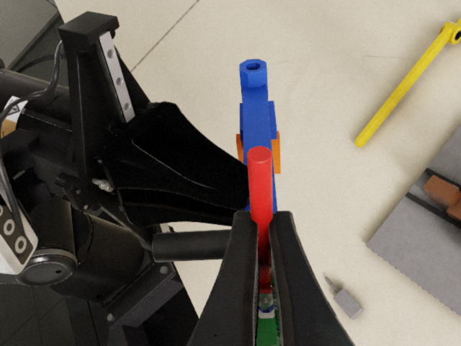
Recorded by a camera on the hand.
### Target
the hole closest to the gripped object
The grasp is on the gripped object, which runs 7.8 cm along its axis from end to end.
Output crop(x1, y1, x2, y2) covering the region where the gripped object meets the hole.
crop(210, 246, 310, 346)
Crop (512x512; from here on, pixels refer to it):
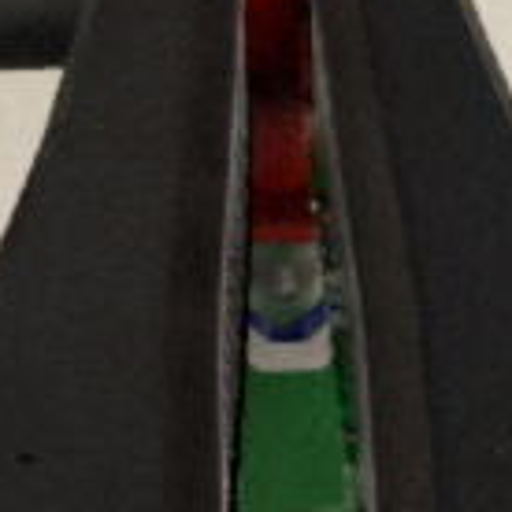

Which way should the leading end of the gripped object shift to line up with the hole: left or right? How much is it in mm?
right, 0.4 mm
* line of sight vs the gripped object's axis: 28.0 degrees
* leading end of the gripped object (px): (282, 305)

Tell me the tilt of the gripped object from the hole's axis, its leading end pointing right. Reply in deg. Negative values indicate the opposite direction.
-0.8
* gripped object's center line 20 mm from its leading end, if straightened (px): (272, 163)
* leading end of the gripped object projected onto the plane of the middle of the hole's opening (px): (283, 324)
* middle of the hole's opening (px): (286, 302)
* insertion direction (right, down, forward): [0.09, 0.70, 0.71]

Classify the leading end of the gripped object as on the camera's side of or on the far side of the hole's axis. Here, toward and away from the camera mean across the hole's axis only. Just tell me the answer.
camera's side
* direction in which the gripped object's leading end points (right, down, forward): [0.07, 0.71, 0.70]
